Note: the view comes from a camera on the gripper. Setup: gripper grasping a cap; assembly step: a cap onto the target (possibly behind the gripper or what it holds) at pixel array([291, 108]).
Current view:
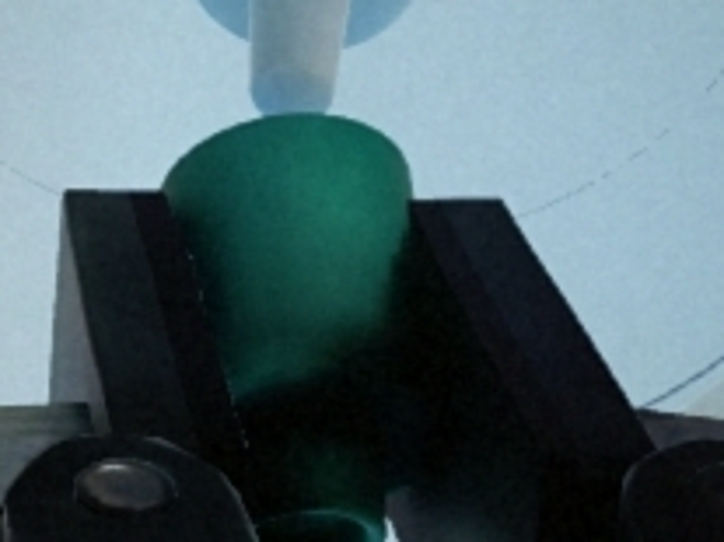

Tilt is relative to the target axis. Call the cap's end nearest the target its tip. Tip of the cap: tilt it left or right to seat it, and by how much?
Right by 6°
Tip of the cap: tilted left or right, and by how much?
Left by 6°
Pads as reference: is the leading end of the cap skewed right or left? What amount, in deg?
2 degrees right
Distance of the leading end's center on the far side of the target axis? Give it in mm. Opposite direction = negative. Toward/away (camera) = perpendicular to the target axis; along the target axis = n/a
-1.5
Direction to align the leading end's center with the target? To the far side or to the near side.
far side
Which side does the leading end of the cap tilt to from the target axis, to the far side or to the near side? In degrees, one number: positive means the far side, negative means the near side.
-10
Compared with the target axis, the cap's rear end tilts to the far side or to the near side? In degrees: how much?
10 degrees to the far side
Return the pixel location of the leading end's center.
(280, 184)
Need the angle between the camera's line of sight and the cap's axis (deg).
54
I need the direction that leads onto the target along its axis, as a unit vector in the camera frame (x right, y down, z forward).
[0.16, -0.65, 0.74]
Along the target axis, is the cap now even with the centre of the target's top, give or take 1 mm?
no
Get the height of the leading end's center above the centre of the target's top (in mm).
9.3
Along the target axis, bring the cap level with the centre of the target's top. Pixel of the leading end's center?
(286, 92)
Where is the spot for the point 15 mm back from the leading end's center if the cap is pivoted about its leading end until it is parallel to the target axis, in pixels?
(269, 347)
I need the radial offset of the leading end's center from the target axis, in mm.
1.6
